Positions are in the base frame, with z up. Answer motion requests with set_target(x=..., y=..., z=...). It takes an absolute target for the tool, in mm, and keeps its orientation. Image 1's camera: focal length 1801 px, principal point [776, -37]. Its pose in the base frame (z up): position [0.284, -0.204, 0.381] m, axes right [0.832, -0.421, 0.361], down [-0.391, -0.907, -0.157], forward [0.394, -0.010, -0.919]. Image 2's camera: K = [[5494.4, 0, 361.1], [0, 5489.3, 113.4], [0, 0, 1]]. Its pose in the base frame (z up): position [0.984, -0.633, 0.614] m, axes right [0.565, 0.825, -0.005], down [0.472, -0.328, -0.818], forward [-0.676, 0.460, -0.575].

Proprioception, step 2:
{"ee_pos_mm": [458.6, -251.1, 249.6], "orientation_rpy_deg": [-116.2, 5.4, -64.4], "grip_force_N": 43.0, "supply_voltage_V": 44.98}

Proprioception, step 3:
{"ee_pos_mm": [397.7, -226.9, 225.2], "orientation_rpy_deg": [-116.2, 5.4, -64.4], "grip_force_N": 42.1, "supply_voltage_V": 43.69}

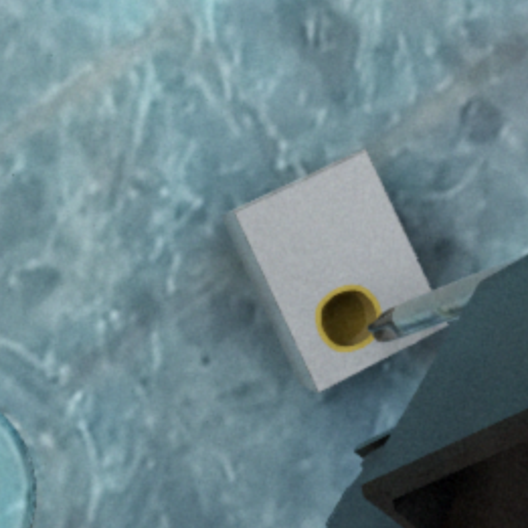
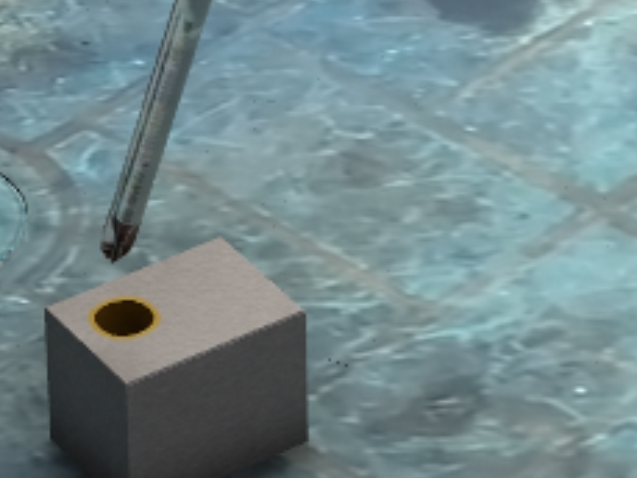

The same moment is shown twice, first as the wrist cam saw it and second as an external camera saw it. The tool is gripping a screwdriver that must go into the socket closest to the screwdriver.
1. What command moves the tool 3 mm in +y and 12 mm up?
set_target(x=397.7, y=-223.9, z=237.2)

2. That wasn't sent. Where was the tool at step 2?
[458.6, -251.1, 249.6]

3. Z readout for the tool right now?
225.2 mm
